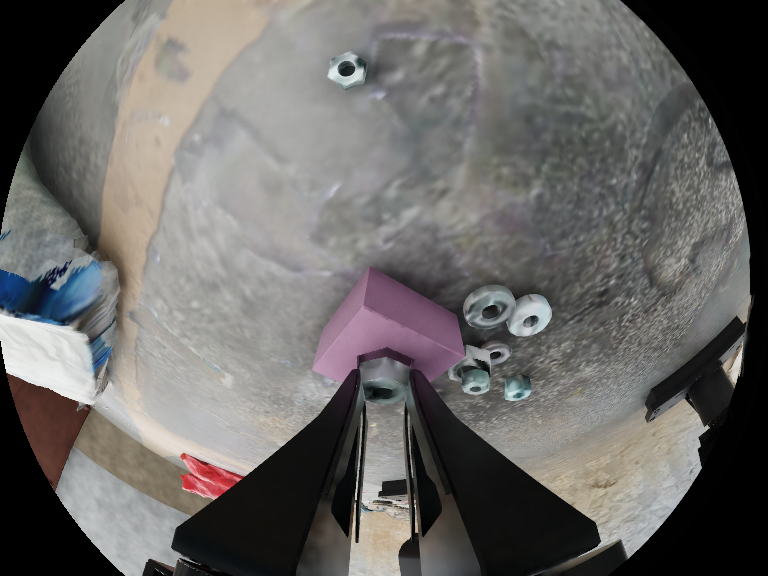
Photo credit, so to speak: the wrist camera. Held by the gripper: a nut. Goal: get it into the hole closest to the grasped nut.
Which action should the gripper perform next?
It's lined up and straight, so slide it straight in.
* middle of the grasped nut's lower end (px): (384, 371)
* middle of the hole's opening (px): (384, 367)
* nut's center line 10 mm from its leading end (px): (383, 393)
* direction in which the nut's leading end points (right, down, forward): [0.06, -0.62, 0.78]
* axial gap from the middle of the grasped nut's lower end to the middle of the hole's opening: 0.16 cm
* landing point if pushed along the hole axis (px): (384, 368)
